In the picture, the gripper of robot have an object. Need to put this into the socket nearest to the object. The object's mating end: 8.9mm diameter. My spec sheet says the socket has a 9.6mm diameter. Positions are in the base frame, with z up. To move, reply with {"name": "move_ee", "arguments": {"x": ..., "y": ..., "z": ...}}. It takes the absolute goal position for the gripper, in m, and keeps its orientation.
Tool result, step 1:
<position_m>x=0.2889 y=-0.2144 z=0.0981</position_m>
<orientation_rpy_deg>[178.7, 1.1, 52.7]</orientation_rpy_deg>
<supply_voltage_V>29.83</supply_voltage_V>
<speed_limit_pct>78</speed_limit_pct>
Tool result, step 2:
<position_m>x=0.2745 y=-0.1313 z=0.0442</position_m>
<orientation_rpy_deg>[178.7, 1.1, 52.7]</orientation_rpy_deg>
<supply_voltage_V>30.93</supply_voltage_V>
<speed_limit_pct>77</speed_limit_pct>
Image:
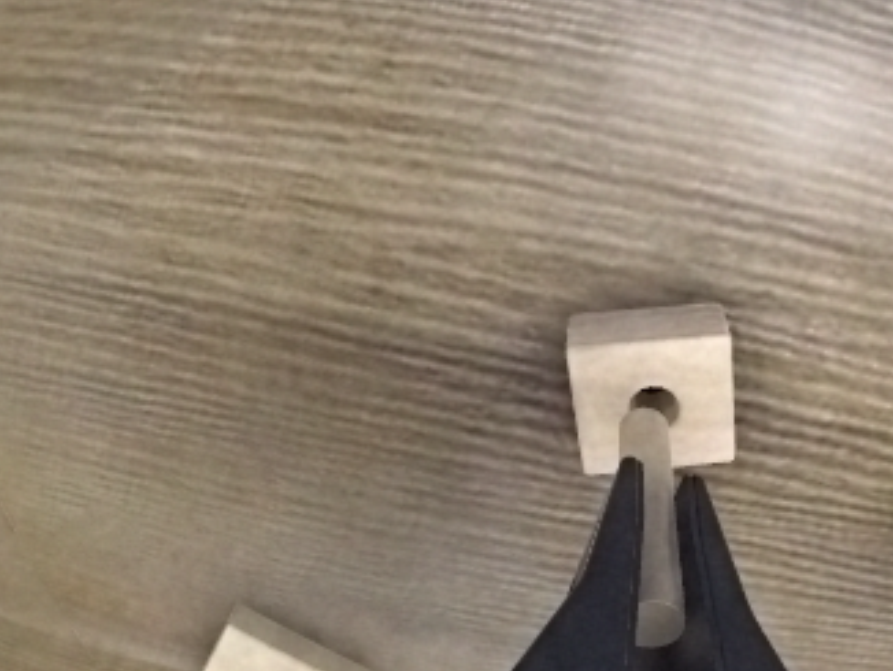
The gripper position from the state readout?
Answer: x=0.2745 y=-0.1313 z=0.0442
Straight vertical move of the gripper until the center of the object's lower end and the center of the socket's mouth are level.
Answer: {"name": "move_ee", "arguments": {"x": 0.2745, "y": -0.1313, "z": 0.0357}}
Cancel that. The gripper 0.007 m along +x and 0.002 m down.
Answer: {"name": "move_ee", "arguments": {"x": 0.2815, "y": -0.1313, "z": 0.0422}}
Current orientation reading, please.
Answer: [178.7, 1.1, 52.7]
